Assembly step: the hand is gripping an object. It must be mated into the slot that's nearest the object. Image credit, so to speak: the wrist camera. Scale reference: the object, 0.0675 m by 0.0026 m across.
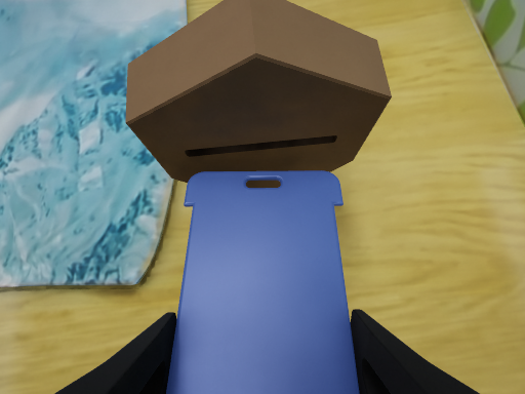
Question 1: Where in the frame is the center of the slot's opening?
(261, 146)

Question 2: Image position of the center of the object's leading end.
(263, 171)

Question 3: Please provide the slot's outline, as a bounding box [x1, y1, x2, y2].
[183, 135, 338, 156]

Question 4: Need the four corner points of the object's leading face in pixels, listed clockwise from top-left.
(198, 170), (328, 169), (327, 173), (199, 174)

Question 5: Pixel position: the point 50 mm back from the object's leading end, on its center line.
(262, 280)

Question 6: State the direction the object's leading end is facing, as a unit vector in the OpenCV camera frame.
[0.00, -0.84, 0.54]

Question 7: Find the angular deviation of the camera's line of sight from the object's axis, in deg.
53°

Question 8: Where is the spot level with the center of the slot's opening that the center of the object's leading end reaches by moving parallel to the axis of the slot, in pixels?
(260, 143)

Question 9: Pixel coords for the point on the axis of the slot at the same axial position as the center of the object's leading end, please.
(264, 174)

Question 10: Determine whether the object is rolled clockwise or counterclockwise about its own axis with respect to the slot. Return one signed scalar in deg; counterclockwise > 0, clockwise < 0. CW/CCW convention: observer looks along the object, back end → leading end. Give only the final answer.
-1

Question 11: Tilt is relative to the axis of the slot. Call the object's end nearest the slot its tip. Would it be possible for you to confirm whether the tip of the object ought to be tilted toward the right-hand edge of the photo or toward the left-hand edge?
It ought to be tilted toward the left-hand edge.

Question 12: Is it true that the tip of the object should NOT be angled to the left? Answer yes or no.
no

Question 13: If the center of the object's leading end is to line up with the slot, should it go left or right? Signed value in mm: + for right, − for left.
0.3

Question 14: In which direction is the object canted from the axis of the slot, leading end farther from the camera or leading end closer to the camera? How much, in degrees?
farther, 15°

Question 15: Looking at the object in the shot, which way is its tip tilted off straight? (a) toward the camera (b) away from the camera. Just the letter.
b

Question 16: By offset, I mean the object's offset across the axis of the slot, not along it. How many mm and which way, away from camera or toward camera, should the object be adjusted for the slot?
2.9 mm away from the camera.
